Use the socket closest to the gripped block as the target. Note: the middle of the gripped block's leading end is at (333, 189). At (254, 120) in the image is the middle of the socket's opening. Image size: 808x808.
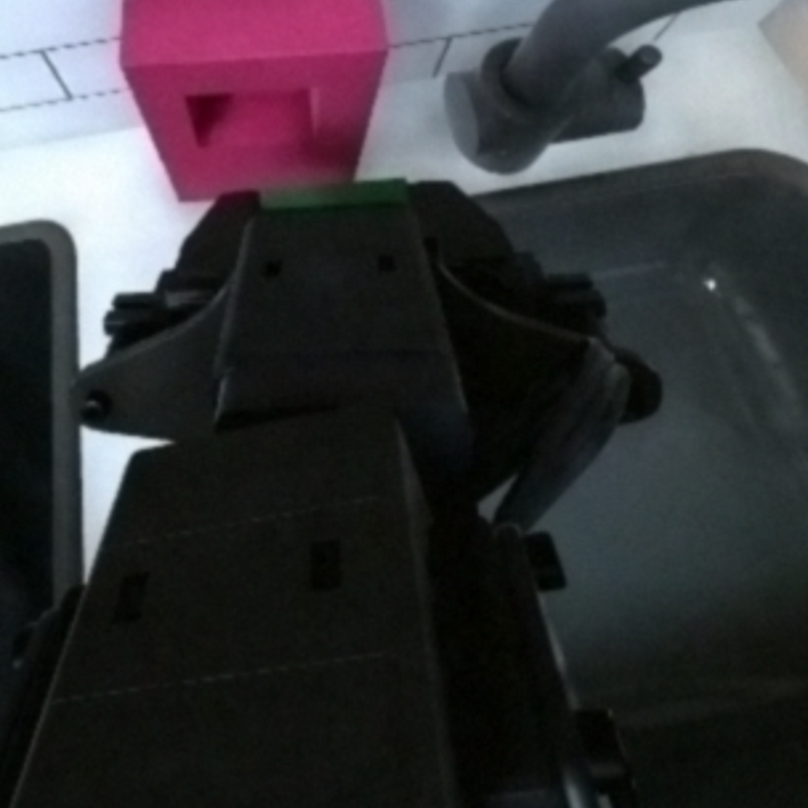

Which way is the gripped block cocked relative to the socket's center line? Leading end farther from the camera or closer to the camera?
Closer
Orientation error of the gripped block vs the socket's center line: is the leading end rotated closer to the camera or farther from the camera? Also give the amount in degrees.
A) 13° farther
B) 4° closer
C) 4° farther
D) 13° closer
D
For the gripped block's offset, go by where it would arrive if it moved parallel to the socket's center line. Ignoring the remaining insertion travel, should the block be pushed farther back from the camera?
Yes.
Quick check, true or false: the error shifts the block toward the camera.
True
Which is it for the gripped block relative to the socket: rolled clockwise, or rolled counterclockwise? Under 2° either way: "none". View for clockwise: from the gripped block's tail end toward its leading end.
Counterclockwise
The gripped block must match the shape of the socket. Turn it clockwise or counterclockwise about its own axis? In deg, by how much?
Clockwise, 6°
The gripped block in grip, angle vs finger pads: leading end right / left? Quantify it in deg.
Unclear from this view: probably between 15° left and 37° right. I'd look again from closer, or from another side.
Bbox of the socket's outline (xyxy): [184, 87, 320, 147]
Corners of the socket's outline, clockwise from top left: (184, 96), (320, 87), (314, 140), (199, 147)
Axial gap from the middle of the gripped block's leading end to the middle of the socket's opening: 23.5 mm
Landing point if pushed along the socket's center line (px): (324, 110)
